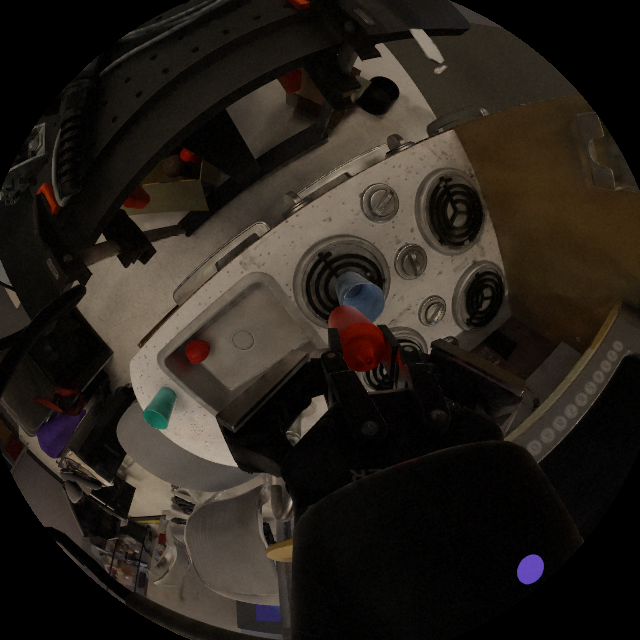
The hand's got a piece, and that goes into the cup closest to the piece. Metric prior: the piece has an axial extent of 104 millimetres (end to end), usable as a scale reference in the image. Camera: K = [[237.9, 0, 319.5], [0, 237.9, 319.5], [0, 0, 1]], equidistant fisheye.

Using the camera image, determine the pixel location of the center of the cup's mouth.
[363, 304]

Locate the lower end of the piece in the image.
[345, 321]

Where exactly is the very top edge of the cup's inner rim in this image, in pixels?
[365, 283]

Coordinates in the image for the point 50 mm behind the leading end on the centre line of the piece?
[353, 335]

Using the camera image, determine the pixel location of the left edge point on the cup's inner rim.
[342, 306]

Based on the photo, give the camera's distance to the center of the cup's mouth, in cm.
24.8 cm

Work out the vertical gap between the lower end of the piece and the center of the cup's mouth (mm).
14.2 mm

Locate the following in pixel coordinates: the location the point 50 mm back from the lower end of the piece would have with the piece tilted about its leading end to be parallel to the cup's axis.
[359, 347]

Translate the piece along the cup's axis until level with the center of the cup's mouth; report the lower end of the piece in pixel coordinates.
[341, 315]

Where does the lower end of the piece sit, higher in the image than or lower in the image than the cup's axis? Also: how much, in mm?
lower, 10.5 mm

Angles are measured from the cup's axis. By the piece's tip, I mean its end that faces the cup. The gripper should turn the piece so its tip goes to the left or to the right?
So the tip goes to the left.

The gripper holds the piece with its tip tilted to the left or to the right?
The tip is tilted to the right.

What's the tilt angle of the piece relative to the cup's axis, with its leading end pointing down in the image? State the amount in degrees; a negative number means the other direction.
13

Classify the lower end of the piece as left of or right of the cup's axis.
left

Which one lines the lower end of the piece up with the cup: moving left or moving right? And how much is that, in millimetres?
right, 23.0 mm
